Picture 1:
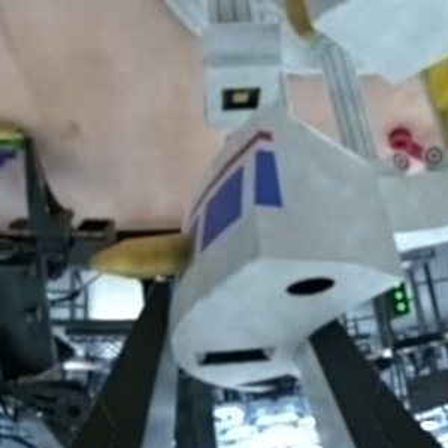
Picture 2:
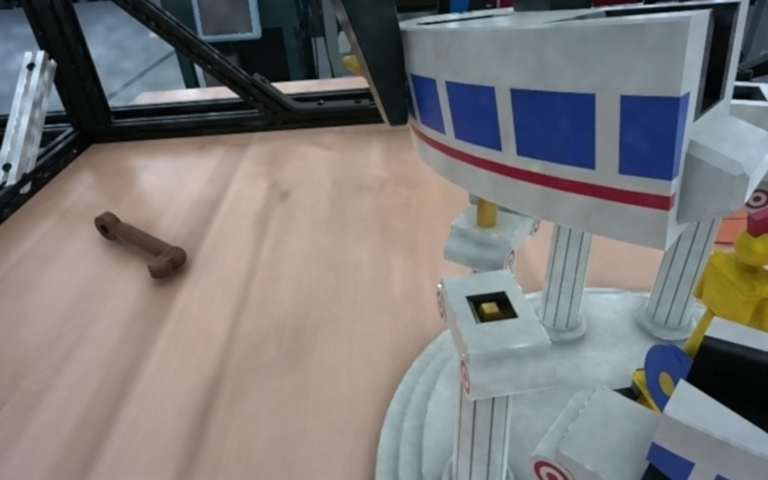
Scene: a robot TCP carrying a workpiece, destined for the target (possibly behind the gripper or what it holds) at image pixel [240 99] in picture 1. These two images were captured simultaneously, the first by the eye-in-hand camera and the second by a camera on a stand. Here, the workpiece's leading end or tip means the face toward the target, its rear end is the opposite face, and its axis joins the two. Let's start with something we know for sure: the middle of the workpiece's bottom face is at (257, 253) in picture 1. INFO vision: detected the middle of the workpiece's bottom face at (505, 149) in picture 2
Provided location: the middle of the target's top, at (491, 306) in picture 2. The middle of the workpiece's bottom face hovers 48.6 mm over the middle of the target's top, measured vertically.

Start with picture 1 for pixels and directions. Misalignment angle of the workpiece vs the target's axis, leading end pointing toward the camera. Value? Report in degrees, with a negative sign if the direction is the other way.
-9
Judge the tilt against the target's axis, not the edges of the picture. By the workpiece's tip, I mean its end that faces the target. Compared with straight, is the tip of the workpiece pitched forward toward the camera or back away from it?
The tip is pitched back away from the camera.
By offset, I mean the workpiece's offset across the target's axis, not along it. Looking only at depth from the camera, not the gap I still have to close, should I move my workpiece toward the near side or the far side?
Toward the near side.
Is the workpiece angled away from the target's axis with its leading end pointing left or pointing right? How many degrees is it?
0°
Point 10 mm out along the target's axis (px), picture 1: (243, 126)
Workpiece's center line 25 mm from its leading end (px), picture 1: (268, 344)
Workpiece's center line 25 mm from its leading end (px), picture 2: (505, 30)
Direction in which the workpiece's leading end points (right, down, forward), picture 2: [0.10, 0.90, 0.42]
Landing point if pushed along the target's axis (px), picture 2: (493, 311)
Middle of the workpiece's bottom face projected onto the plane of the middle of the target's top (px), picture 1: (240, 103)
